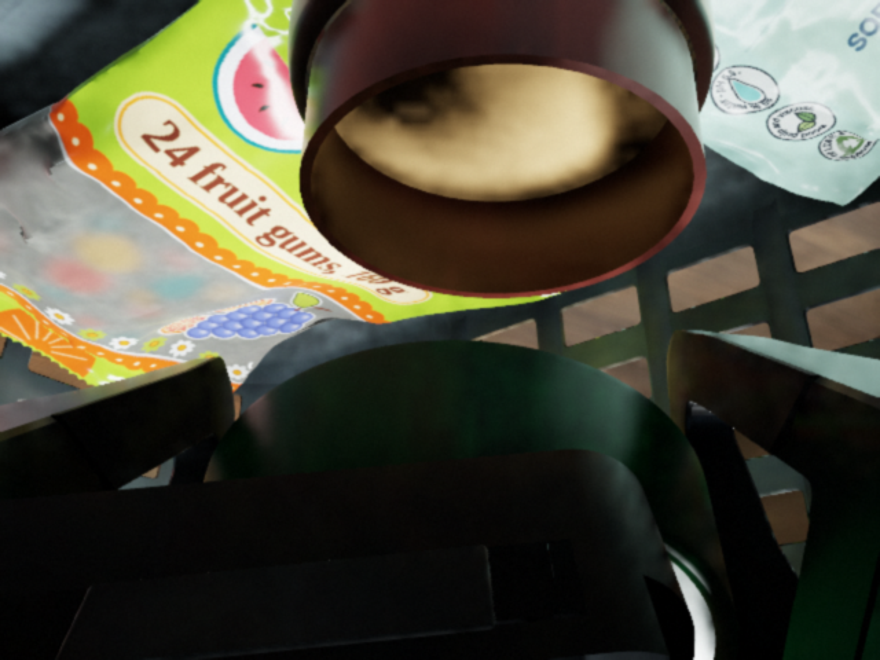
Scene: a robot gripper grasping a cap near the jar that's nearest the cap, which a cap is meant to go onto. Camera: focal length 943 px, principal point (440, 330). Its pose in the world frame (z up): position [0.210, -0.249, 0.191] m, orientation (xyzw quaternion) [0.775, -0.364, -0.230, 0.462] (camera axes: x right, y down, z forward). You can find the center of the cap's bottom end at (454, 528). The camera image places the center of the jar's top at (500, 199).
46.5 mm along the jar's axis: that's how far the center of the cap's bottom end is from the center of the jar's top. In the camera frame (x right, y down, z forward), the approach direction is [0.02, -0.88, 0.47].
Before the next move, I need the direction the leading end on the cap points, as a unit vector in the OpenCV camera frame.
[0.02, -0.64, 0.77]
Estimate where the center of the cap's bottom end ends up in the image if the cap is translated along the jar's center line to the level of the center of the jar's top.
(458, 239)
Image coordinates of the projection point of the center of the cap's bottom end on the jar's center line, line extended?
(503, 505)
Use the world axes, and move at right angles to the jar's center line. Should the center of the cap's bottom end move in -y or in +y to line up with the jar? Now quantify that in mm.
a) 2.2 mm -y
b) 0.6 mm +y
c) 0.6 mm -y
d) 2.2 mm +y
d
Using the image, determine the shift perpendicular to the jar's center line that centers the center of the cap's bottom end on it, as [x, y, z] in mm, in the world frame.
[12.2, 2.2, 0.0]
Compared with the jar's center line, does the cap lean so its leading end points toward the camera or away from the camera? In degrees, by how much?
22 deg away
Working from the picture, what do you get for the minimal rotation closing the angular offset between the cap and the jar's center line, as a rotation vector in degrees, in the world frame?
[14, -17, 0]
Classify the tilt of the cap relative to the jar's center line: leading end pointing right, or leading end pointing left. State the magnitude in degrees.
1 deg left
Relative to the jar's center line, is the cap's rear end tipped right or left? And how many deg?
1 deg right
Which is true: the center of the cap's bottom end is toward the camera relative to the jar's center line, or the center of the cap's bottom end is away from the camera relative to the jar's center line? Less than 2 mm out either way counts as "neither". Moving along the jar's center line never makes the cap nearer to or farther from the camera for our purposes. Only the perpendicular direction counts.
away
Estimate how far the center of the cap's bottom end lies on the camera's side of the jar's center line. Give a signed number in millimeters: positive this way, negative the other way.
-10.7
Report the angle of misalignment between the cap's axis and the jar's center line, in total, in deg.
22
